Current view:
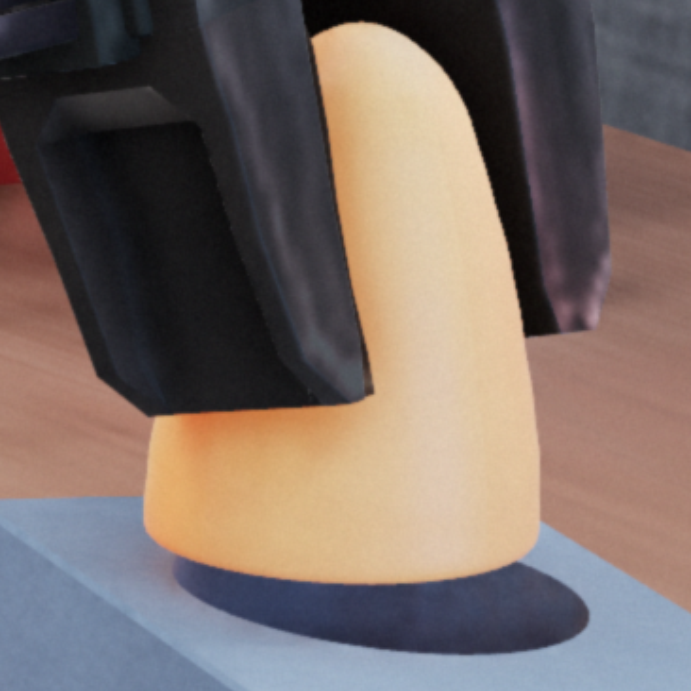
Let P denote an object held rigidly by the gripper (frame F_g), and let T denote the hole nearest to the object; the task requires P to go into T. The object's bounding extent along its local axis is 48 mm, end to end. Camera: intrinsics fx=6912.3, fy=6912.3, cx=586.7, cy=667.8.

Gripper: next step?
Swing the object's rear end 4.9° right, pivoting on its bottom. Shift the object 4.3 mm right. Then slide it straight in.
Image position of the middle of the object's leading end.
[341, 535]
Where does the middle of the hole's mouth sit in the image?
[381, 589]
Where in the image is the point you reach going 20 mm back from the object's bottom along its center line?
[348, 323]
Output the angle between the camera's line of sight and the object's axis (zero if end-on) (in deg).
74.1
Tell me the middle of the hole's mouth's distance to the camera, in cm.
63.5 cm
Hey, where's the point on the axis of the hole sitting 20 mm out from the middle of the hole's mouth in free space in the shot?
[407, 380]
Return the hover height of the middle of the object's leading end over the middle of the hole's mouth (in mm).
4.7
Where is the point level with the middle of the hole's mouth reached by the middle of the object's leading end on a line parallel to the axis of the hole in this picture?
[335, 583]
